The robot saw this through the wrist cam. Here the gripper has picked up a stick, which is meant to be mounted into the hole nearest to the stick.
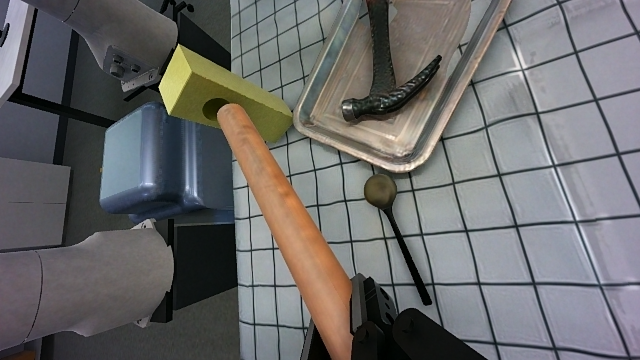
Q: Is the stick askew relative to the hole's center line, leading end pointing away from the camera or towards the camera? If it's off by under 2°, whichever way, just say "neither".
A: away

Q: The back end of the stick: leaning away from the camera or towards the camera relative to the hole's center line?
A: towards

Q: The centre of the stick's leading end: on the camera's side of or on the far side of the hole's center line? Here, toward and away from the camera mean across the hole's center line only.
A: camera's side

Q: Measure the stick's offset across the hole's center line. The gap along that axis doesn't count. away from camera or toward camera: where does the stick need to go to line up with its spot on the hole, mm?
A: away from camera, 4.4 mm
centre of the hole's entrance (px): [217, 110]
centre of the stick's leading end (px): [231, 115]
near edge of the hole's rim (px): [211, 99]
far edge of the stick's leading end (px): [236, 126]
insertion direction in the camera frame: [-0.51, -0.78, 0.37]
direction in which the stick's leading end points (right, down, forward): [-0.51, -0.69, 0.51]
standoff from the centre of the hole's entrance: 1.90 cm
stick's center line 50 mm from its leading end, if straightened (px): [251, 152]
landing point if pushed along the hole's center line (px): [225, 103]
